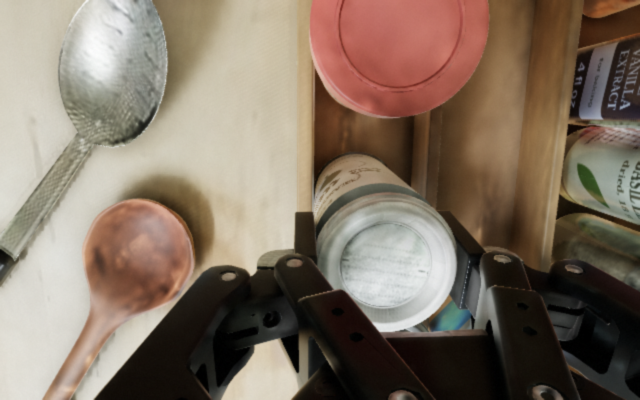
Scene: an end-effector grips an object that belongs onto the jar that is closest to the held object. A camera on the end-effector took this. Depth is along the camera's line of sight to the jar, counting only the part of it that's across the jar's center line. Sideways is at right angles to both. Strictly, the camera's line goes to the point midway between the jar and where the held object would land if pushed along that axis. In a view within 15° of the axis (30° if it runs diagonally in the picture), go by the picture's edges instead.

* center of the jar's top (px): [379, 250]
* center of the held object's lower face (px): [384, 262]
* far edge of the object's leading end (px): [408, 321]
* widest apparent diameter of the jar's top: 136 px
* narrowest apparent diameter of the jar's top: 128 px
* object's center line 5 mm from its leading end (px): [386, 268]
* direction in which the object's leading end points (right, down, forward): [-0.03, -0.26, 0.96]
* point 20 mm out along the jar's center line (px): [387, 270]
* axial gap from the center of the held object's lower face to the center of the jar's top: 7.1 mm
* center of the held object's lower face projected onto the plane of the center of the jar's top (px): [381, 256]
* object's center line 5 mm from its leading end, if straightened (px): [386, 267]
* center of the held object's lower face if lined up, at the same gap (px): [382, 257]

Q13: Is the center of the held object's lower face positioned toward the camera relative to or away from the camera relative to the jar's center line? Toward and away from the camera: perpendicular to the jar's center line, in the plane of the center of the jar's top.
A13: away

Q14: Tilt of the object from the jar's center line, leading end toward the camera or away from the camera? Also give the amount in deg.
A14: toward, 4°

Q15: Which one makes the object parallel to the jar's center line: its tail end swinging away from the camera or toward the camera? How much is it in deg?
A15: toward, 4°
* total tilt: 4°
